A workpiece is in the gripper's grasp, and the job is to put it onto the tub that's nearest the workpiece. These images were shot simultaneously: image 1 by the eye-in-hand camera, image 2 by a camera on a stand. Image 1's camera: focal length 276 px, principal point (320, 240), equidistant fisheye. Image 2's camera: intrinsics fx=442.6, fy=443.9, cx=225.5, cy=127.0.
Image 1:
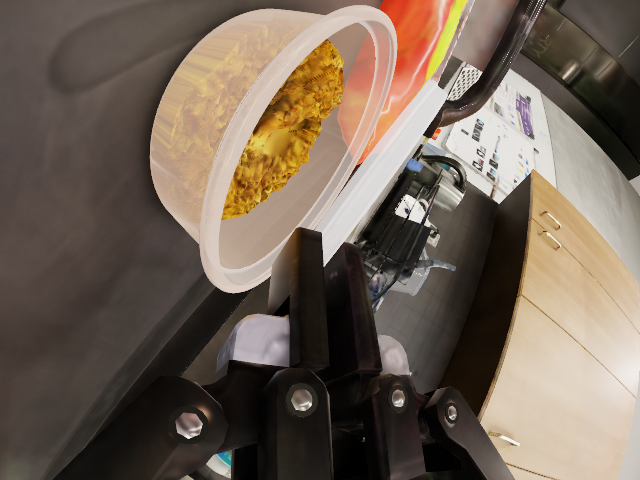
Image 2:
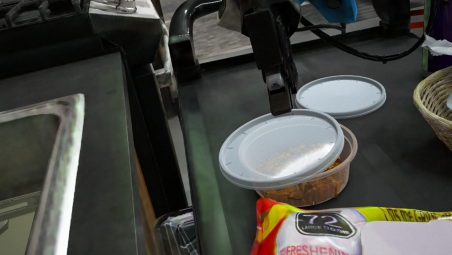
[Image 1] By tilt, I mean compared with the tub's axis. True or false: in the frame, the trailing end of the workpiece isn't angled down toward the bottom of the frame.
False

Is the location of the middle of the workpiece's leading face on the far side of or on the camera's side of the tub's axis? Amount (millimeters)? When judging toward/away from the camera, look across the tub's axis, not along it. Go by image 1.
Far side, 27.4 mm

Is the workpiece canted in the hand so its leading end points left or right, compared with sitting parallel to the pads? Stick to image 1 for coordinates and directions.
Left

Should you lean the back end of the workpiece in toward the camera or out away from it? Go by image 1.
toward

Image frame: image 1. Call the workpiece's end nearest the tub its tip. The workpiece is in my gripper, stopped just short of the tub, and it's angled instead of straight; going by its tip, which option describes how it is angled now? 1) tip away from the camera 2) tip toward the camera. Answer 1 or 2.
2
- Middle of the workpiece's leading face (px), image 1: (357, 188)
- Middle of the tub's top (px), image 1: (325, 164)
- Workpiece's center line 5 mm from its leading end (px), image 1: (365, 194)
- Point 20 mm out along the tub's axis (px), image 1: (371, 191)
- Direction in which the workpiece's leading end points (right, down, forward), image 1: [-0.80, -0.60, 0.04]
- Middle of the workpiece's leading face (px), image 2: (279, 148)
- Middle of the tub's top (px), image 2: (295, 144)
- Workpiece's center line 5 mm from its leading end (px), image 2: (278, 144)
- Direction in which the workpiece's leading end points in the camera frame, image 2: [0.29, 0.83, 0.47]
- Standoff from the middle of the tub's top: 10.9 mm
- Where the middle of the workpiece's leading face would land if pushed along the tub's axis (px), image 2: (281, 158)
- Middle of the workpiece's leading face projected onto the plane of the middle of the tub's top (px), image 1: (337, 176)
